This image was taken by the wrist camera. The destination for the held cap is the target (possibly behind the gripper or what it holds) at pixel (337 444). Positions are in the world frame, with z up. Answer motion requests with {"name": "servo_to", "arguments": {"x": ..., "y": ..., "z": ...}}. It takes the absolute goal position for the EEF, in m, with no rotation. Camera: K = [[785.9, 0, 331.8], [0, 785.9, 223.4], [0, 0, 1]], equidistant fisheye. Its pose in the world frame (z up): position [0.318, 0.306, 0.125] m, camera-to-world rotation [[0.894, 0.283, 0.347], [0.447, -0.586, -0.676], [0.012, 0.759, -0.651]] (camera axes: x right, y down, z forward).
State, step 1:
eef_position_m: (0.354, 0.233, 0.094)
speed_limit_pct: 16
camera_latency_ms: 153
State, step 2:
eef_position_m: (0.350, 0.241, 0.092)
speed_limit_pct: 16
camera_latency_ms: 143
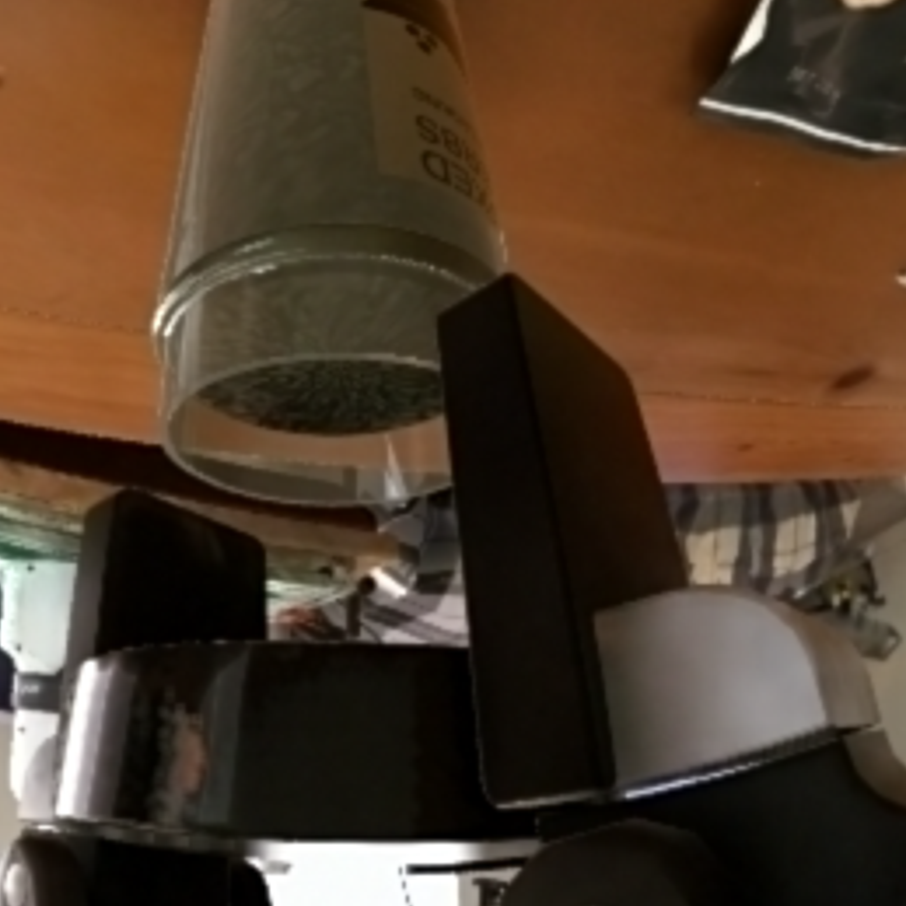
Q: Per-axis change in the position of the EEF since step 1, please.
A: (-0.004, 0.008, -0.002)

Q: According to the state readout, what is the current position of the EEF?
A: (0.350, 0.241, 0.092)

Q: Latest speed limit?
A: 16%
